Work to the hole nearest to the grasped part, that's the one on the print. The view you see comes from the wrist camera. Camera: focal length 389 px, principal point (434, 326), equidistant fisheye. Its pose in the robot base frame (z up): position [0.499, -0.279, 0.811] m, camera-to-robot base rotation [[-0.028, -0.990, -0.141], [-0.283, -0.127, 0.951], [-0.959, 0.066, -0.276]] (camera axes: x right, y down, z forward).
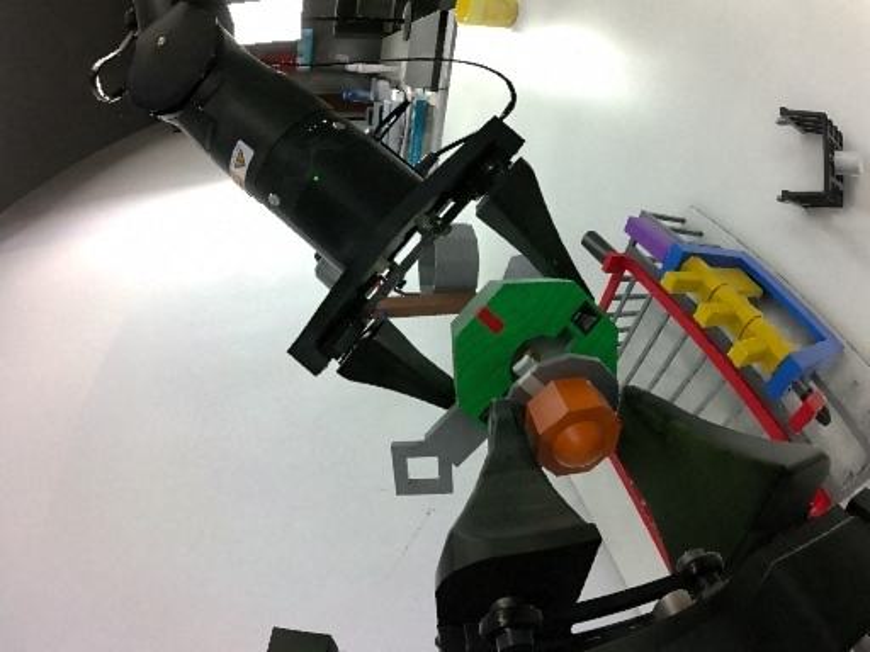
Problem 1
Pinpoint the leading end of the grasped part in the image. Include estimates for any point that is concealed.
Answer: (550, 386)
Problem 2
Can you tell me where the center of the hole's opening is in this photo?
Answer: (541, 367)
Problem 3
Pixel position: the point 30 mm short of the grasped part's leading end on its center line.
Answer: (577, 439)
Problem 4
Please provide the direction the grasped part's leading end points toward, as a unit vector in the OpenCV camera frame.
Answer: [-0.03, -0.40, 0.92]
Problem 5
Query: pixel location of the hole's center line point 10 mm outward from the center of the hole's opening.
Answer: (548, 374)
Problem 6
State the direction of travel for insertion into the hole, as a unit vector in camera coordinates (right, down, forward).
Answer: [-0.01, -0.14, 0.99]
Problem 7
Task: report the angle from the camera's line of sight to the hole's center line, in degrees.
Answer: 21°
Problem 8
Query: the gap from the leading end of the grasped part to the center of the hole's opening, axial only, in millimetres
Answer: 12.4 mm
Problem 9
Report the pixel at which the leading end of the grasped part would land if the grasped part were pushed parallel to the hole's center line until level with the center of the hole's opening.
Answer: (541, 377)
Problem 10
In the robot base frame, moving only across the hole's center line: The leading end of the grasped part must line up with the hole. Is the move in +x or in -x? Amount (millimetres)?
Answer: +x, 4.0 mm
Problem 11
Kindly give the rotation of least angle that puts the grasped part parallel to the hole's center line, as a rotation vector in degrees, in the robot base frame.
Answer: [-1, 4, 15]
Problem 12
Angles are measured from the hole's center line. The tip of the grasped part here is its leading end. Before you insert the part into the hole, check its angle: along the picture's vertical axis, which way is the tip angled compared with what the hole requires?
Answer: Up
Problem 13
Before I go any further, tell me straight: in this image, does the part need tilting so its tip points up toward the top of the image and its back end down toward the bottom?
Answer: No
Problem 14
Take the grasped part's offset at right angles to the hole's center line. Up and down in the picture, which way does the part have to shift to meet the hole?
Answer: Up
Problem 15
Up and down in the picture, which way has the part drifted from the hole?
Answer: Down
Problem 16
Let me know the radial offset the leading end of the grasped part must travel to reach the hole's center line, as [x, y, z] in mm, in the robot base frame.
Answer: [4.0, 0.0, 0.1]
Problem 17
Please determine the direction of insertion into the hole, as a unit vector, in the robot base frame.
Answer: [0.00, 0.96, -0.28]
